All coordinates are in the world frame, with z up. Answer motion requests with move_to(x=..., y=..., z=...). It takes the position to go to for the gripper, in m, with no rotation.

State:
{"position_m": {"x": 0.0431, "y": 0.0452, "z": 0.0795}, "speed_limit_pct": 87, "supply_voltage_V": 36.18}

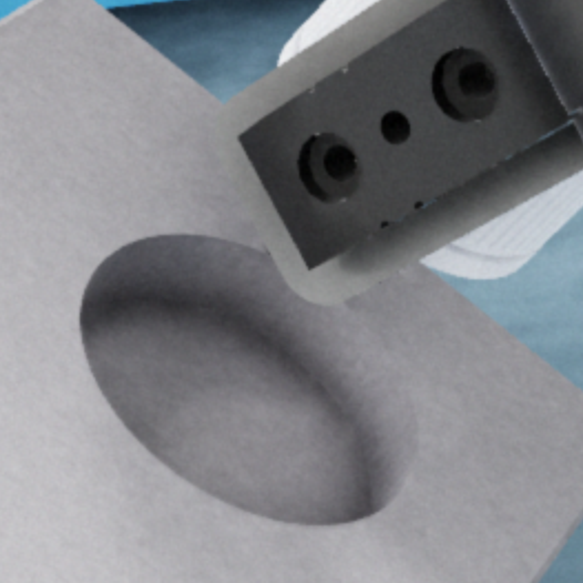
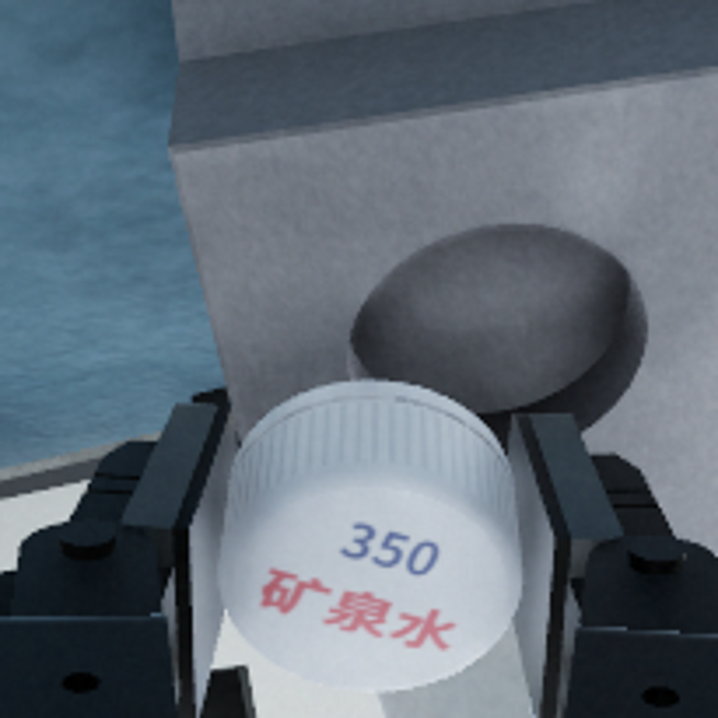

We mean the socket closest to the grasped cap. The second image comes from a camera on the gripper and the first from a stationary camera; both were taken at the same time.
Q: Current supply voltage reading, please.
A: 36.18 V
